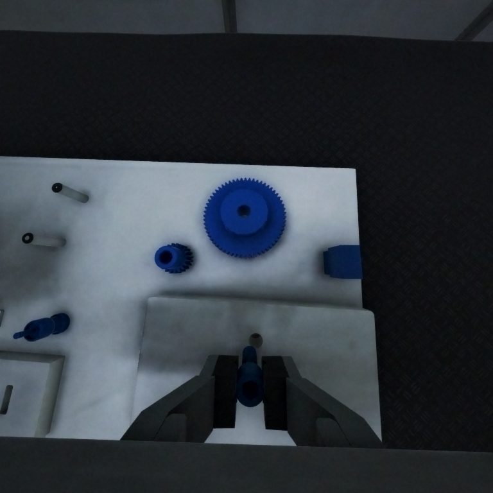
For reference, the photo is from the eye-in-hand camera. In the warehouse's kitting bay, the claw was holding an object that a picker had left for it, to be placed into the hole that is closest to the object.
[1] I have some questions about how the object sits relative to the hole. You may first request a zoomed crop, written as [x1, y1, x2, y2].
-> [180, 300, 280, 400]
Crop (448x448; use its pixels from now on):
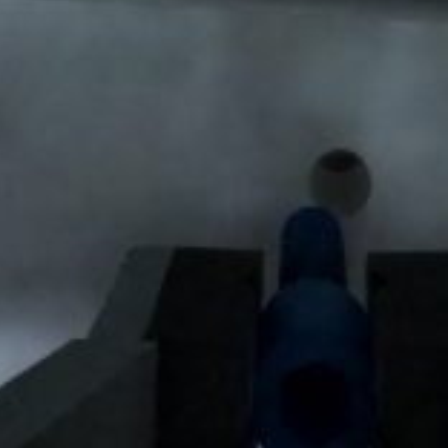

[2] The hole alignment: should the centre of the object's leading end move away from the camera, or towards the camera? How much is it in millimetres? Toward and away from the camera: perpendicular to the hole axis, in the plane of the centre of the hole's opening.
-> Towards, 4 mm

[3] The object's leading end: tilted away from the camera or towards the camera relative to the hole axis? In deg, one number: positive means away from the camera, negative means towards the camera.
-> 0
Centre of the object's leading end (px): [311, 236]
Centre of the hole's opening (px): [340, 183]
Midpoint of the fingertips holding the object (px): [314, 310]
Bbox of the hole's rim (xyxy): [309, 150, 371, 217]
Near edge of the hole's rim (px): [339, 150]
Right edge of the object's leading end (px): [342, 235]
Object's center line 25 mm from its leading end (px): [314, 381]
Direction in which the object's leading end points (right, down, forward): [0.01, 0.15, 0.99]
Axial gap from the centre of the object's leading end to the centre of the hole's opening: 6 mm
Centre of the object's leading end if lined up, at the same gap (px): [342, 206]
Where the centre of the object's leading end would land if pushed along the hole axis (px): [312, 211]
